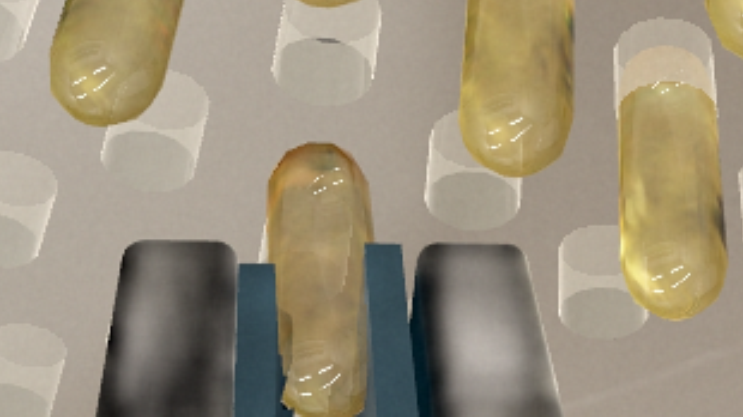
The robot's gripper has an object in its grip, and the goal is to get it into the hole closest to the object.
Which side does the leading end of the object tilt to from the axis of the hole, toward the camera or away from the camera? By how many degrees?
11.5° away

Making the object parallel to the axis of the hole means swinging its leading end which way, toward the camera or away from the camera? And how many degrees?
11.5° toward

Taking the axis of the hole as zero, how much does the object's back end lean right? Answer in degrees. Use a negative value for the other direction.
8.0

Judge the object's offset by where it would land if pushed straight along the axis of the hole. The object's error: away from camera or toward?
Away from the camera.
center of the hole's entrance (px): x=322, y=72
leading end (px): x=315, y=159
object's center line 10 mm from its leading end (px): x=322, y=276
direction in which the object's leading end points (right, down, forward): [-0.11, -0.52, 0.85]
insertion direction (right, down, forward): [0.06, -0.66, 0.75]
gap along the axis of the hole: 5.2 mm
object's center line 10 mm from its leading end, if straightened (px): x=294, y=297
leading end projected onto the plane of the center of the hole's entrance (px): x=325, y=94
